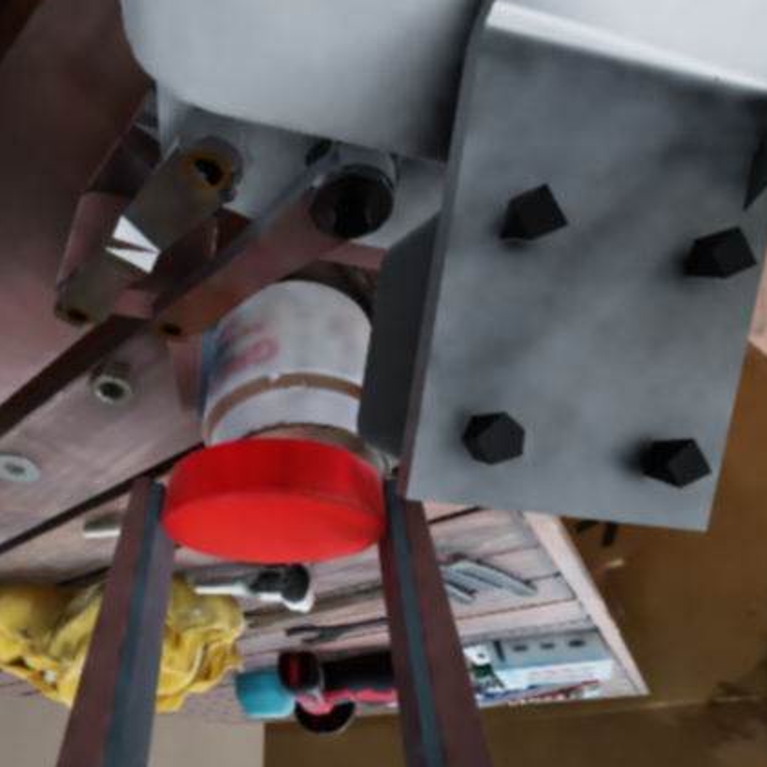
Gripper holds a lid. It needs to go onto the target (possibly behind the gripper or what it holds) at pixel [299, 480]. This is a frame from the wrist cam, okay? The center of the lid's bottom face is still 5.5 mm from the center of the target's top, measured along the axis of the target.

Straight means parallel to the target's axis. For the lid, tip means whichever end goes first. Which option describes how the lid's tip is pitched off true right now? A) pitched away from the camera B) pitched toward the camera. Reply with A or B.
B

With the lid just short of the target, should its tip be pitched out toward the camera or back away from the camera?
Back away from the camera

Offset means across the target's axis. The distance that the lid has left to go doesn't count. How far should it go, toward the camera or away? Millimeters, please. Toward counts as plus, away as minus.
-5 mm

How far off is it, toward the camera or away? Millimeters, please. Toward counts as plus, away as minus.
+5 mm

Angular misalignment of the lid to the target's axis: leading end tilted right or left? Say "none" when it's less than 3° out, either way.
none
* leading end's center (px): (273, 489)
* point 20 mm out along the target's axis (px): (303, 547)
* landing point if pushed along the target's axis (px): (273, 472)
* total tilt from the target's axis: 8°
